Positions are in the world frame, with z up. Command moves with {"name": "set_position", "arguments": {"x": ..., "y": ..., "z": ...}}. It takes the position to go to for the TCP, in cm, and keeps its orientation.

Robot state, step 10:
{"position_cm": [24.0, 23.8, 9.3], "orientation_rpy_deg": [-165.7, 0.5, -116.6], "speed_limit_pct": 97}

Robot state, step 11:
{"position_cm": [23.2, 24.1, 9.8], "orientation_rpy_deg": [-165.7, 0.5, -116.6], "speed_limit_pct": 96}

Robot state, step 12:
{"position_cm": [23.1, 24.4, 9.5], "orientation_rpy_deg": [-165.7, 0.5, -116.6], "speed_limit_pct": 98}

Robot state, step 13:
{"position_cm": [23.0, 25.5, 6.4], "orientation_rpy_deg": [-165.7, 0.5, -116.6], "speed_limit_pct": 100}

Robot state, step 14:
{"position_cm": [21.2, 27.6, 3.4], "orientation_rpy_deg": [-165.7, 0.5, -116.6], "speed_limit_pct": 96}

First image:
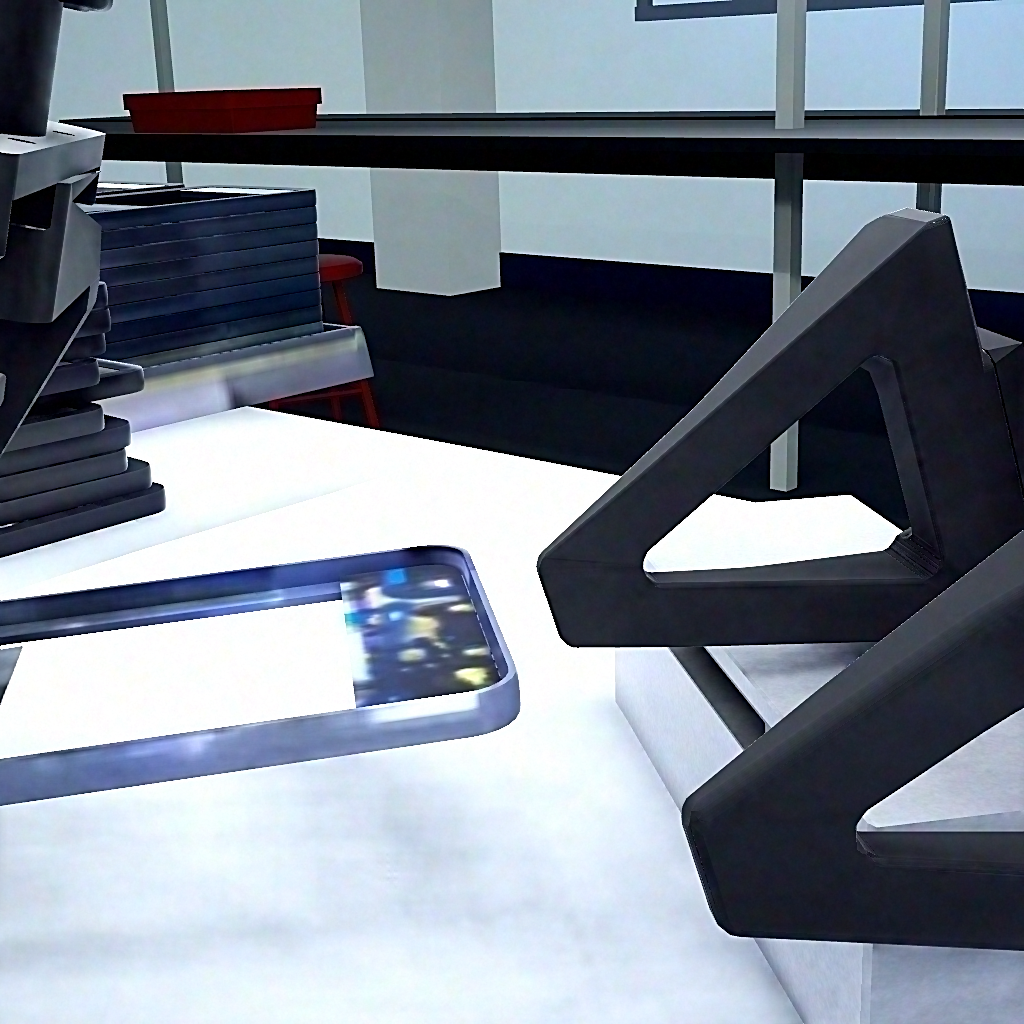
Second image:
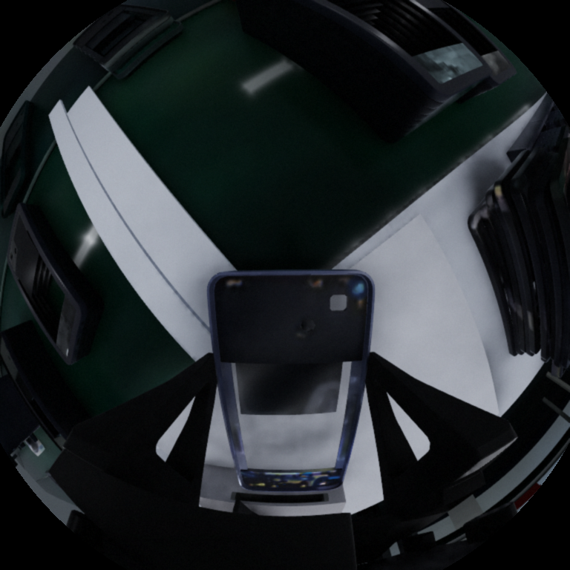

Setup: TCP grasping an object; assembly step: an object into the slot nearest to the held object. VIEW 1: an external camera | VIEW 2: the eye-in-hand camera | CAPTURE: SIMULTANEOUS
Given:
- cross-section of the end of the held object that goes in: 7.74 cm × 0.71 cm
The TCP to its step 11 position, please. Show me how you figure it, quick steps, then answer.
Now at [21.2, 27.6, 3.4]
Move by [2.0, -3.5, 6.4]
x: 21.2 + 2.0 = 23.2
y: 27.6 - 3.5 = 24.1
z: 3.4 + 6.4 = 9.8
Answer: {"name": "set_position", "arguments": {"x": 23.2, "y": 24.1, "z": 9.8}}

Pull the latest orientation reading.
[-165.7, 0.5, -116.6]
